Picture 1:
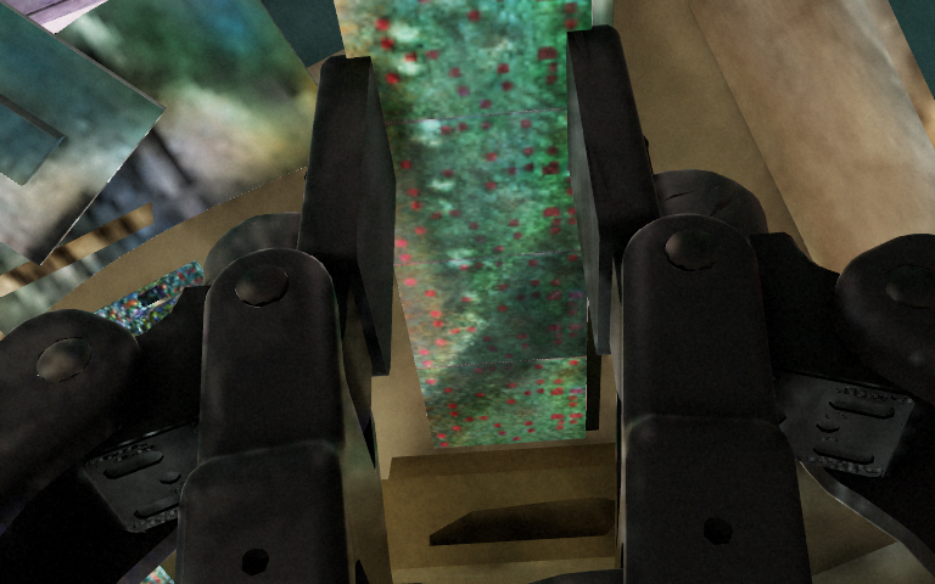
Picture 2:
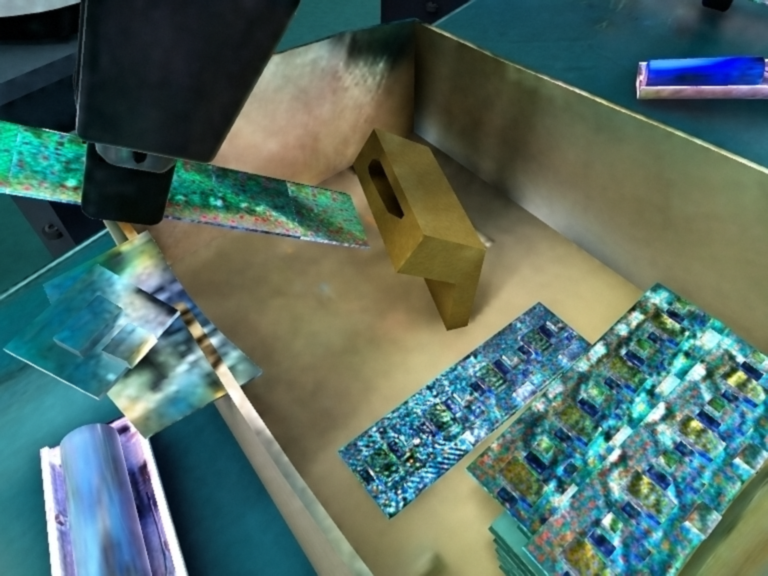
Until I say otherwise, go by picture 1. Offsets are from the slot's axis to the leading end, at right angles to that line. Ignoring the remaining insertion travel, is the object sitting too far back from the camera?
Yes.

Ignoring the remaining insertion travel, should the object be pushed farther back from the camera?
No.

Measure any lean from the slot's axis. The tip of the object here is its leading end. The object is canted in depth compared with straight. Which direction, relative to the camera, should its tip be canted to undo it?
Away from the camera

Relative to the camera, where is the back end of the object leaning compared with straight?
Away from the camera

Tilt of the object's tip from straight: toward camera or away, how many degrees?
Toward, 3°
